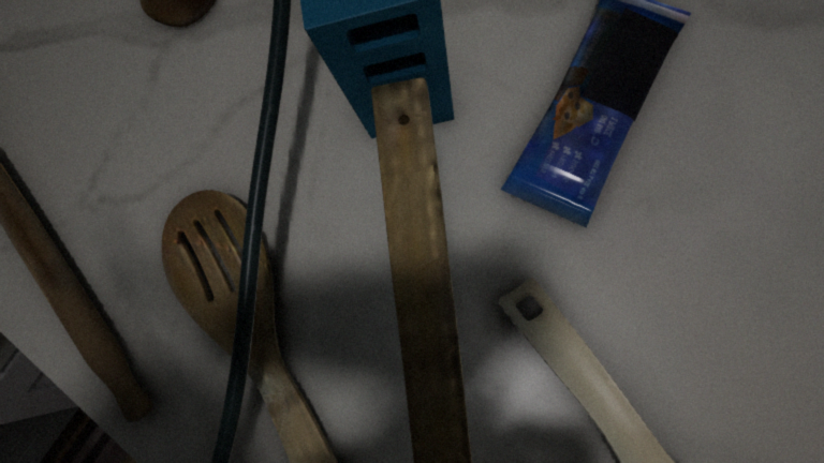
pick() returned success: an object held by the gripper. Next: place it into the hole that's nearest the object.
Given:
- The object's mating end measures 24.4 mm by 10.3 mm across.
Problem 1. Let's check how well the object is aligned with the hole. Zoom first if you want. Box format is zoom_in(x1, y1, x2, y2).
zoom_in(260, 0, 550, 290)
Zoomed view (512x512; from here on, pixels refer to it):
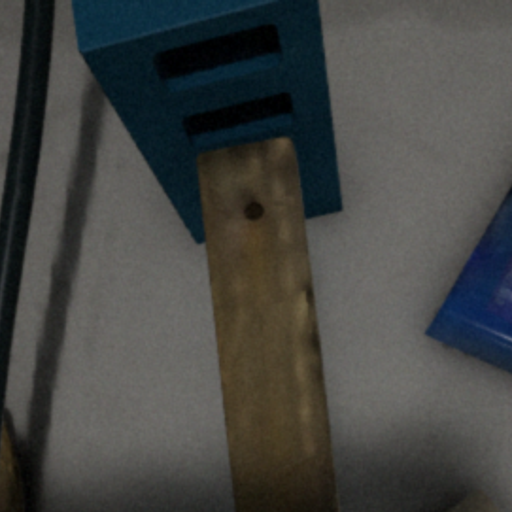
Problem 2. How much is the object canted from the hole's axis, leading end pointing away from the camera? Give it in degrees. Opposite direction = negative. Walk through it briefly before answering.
If it were straight, the object would be seen about 60° from end-on
It's seen about 58° from end-on
Its tail end leans 60 - 58 = 2° closer to the camera, so its leading end points farther from the camera
Final answer: 2
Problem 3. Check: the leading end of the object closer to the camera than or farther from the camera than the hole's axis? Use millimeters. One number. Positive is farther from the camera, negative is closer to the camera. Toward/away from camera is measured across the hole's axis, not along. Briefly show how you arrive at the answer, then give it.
Leading end at (246, 152), hole at (239, 121)
Gap along the axis ≈ 12.8 mm
Pushed straight in, it lands at (237, 107)
Its miss has a component of 14.1 px closer to the camera
Scale that way ≈ 2.26 px/mm
Offset = 14.1 / 2.26 = 6.2 mm
Final answer: -6.2
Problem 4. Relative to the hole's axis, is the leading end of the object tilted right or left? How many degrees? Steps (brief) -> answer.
Leading end at (246, 152)
50 mm back along its center line: (268, 341)
If it were straight, that would be at (281, 340)
The difference has a component of 13.2 px left
At about 4.23 px/mm, that's 13.2 / 4.23 = 3.1 mm
Its tail end leans asin(3.1 / 50) = 4° that way, so its leading end points right
Final answer: right, 4°
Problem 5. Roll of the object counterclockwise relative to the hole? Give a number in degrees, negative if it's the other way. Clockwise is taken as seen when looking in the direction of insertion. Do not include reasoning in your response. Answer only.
1
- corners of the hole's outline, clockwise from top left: (178, 118), (289, 90), (296, 123), (192, 148)
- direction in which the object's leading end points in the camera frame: [-0.11, -0.97, 0.22]
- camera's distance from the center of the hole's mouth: 21.3 cm
